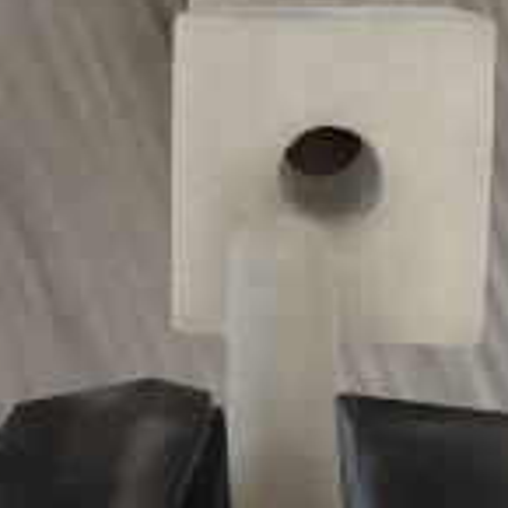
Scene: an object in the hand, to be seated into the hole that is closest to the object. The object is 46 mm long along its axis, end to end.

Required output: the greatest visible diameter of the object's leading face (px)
99
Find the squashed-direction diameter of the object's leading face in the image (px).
79
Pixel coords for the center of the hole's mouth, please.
x=330, y=176
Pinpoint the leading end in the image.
x=279, y=250
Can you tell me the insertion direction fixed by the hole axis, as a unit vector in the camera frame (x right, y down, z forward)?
[0.10, -0.12, 0.99]
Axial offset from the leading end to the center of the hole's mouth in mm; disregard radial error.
Unclear when looking along the axis: roughly 0 to 10 mm. A look from the side would help.
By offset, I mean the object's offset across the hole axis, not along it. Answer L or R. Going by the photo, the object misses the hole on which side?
L
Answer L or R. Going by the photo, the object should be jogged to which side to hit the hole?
R
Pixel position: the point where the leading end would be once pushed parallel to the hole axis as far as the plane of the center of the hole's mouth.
x=280, y=234
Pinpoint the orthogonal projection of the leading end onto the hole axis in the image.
x=333, y=189
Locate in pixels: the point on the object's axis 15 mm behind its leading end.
x=284, y=367
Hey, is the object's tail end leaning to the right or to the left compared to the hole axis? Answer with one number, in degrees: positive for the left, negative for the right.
-2
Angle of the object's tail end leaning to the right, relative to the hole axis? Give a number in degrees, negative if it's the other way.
2
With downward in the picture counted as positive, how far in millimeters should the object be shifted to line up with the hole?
-5 mm
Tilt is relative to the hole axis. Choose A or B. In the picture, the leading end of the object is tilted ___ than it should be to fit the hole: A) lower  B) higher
B
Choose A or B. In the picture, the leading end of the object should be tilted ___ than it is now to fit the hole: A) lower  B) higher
A
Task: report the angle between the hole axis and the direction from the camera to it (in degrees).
10
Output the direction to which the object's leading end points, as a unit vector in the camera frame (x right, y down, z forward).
[0.06, -0.51, 0.86]
